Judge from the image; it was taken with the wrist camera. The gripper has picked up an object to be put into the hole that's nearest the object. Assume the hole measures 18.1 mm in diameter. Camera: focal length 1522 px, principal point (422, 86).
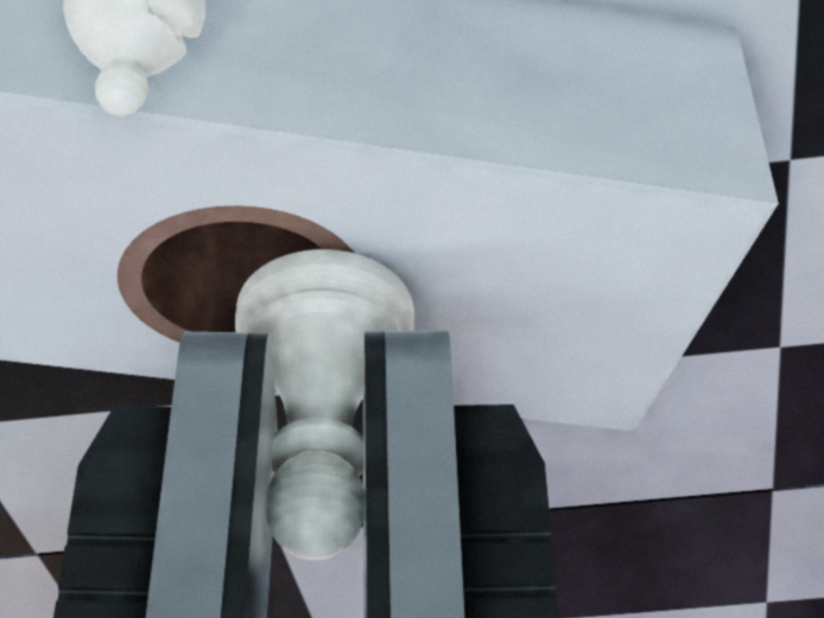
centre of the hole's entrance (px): (242, 284)
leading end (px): (325, 306)
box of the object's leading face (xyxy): [237, 243, 413, 364]
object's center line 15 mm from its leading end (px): (318, 438)
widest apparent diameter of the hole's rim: 201 px
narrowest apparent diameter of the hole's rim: 119 px
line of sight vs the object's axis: 48°
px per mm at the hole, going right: 11.1
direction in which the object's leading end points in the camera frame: [-0.01, -0.63, 0.77]
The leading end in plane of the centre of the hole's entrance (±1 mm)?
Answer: yes
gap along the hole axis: 0.8 mm
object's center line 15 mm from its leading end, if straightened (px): (321, 450)
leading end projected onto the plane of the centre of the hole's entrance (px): (325, 299)
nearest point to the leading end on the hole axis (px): (241, 291)
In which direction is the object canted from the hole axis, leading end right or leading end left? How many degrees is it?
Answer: right, 1°
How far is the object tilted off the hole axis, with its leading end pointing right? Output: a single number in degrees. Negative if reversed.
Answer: 1
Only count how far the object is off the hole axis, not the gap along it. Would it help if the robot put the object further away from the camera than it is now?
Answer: No
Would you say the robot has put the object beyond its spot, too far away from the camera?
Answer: Yes
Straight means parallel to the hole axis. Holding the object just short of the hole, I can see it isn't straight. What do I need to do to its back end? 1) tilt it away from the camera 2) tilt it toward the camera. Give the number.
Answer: 1
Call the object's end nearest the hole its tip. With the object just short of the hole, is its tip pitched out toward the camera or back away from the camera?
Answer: Back away from the camera
